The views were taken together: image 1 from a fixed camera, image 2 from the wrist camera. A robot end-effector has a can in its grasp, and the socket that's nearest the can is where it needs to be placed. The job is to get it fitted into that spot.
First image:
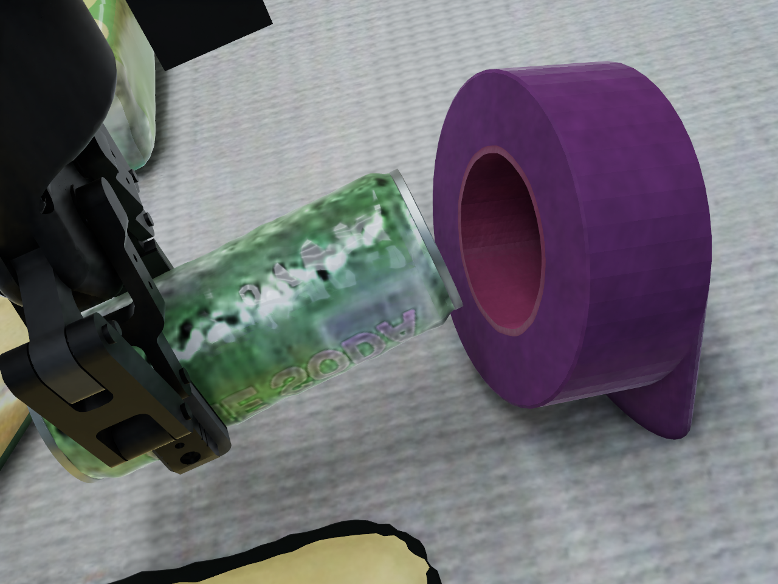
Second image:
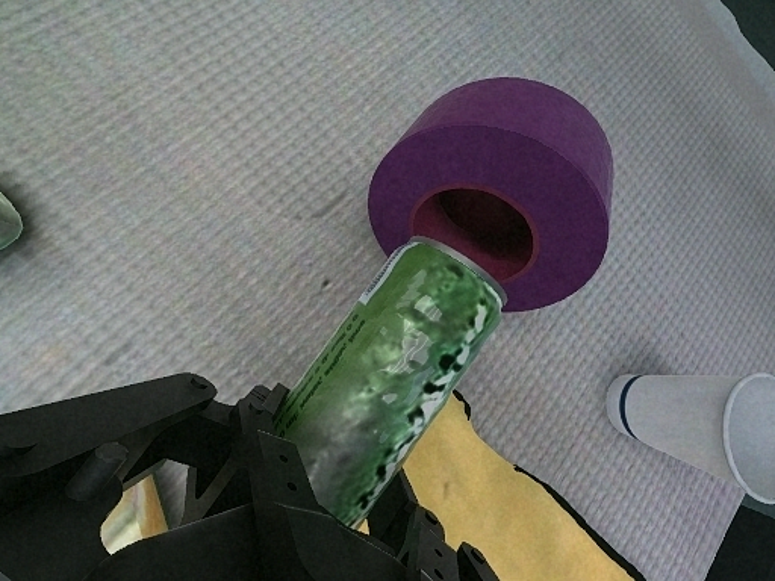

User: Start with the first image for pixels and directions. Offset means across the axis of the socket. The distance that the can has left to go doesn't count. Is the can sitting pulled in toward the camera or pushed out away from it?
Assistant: Pulled in toward the camera, 2.5 mm.
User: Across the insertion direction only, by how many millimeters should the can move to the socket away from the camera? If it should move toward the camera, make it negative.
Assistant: +2.5 mm
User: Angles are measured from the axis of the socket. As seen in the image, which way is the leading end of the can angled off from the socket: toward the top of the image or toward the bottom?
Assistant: top
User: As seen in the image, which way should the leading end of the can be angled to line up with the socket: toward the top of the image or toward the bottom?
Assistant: bottom
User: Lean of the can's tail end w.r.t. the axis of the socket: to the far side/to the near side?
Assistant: far side
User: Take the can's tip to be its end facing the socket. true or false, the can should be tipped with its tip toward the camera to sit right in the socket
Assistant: false
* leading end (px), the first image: [430, 237]
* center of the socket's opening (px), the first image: [497, 241]
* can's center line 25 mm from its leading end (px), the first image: [364, 269]
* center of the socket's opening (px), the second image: [468, 241]
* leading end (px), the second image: [456, 271]
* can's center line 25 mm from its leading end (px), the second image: [424, 315]
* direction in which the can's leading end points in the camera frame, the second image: [0.59, -0.81, 0.08]
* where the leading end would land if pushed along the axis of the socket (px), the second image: [472, 234]
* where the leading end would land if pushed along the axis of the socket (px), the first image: [499, 228]
